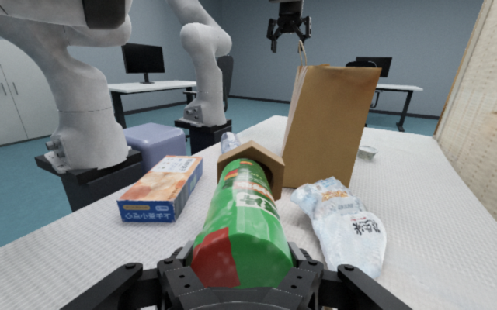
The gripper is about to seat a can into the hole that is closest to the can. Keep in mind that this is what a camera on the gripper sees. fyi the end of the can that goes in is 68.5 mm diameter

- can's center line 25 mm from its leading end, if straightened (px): [242, 188]
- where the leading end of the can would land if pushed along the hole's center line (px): [243, 177]
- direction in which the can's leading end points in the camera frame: [-0.02, -0.20, 0.98]
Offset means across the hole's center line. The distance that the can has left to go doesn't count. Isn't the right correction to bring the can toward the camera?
No
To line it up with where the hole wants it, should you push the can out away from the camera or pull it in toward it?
Push out
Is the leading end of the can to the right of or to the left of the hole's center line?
left
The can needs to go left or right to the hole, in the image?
Right
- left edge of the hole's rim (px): [226, 181]
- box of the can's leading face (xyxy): [220, 157, 265, 201]
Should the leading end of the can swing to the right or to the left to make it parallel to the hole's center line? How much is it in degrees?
1 degree right
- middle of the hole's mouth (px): [250, 181]
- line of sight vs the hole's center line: 30 degrees
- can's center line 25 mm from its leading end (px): [243, 185]
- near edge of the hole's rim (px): [250, 159]
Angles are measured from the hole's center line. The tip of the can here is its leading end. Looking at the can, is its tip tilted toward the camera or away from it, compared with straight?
away
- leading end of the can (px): [243, 180]
